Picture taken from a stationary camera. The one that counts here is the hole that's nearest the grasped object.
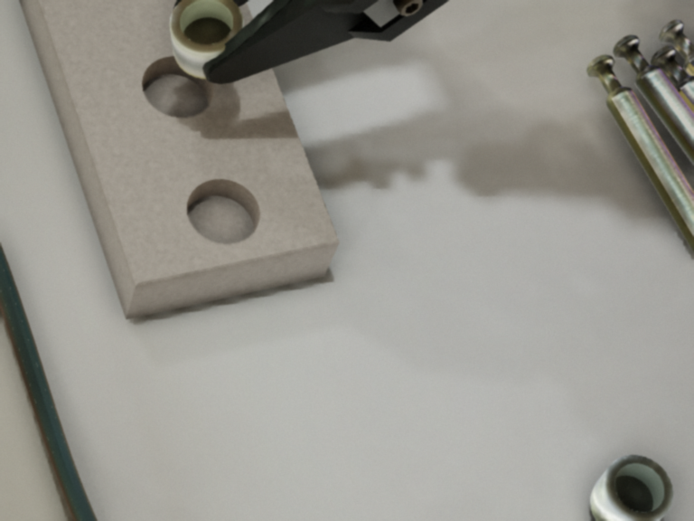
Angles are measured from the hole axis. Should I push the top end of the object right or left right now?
Right

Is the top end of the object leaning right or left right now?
Left

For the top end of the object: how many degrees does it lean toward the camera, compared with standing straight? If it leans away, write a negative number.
+4.4°

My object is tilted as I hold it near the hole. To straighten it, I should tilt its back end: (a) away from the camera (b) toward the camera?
a

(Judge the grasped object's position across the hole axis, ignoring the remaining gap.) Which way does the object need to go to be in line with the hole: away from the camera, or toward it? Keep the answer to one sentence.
It needs to go away from the camera.

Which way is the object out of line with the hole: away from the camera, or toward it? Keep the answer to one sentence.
It is out of line toward the camera.

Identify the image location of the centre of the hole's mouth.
(178, 86)

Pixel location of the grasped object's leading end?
(208, 53)

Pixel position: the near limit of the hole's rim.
(169, 115)

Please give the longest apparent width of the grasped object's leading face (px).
69 px

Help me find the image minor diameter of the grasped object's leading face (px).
59 px

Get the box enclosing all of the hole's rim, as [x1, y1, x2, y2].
[142, 56, 213, 117]

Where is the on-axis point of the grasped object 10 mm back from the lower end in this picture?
(206, 26)

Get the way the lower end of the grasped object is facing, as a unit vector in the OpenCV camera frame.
[-0.02, 0.45, 0.89]

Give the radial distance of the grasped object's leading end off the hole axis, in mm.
4.3 mm
